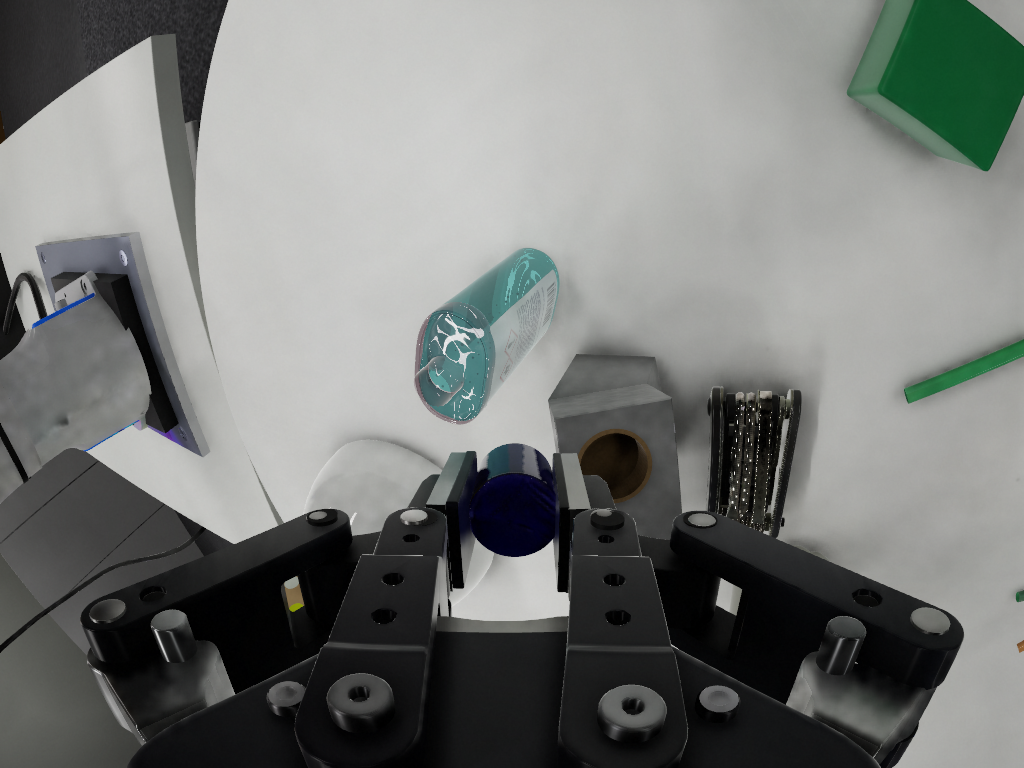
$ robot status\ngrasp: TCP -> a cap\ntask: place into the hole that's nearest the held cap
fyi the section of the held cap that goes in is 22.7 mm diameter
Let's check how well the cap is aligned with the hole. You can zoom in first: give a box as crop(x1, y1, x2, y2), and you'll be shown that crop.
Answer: crop(420, 240, 820, 640)
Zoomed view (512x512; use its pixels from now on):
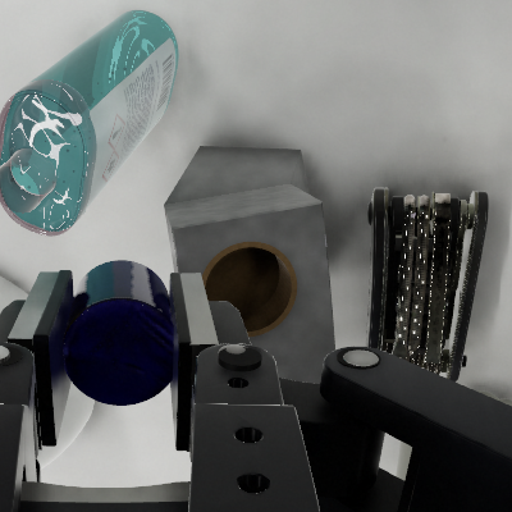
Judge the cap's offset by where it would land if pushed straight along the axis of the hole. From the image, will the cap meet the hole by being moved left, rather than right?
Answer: No
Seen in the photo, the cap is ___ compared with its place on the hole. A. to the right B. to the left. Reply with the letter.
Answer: B
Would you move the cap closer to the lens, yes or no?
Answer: No
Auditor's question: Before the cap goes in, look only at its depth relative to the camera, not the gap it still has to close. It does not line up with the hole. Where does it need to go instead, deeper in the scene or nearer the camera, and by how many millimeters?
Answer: Deeper in the scene, 21 mm
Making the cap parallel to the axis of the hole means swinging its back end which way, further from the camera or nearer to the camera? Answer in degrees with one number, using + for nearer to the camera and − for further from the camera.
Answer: +3
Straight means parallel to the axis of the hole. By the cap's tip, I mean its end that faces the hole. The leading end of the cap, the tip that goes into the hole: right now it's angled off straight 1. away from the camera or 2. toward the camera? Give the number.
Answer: 2
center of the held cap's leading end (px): (121, 305)
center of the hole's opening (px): (248, 290)
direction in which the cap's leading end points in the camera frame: [0.01, -0.18, 0.98]
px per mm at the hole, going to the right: 3.4
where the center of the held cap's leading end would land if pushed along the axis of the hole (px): (122, 260)
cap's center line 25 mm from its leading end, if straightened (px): (120, 346)
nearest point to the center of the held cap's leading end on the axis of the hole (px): (279, 341)
